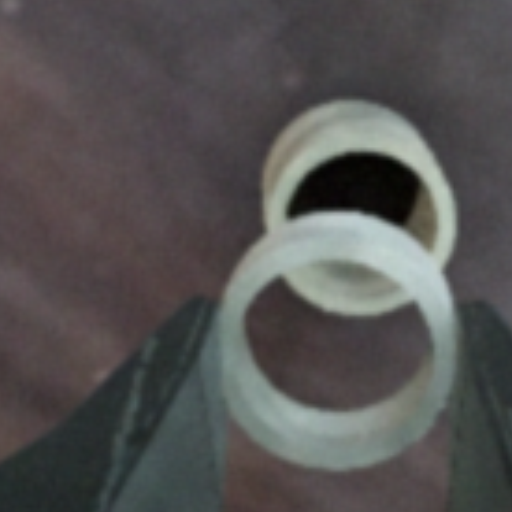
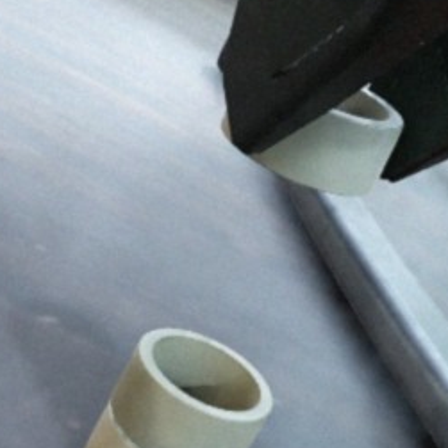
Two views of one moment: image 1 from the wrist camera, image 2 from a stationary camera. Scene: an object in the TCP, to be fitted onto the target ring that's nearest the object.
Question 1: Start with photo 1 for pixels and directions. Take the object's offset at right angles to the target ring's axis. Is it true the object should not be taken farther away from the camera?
No

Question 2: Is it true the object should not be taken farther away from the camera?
No

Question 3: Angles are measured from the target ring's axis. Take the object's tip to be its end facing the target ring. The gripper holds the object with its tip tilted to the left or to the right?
The tip is tilted to the right.

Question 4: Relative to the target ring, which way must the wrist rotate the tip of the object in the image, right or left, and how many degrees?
Left, 4 degrees

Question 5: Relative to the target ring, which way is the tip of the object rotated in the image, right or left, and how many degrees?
Right, 4 degrees

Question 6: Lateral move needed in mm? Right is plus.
4.1 mm

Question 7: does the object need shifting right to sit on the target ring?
yes

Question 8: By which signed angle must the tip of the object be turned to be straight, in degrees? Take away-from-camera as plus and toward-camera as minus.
-3°
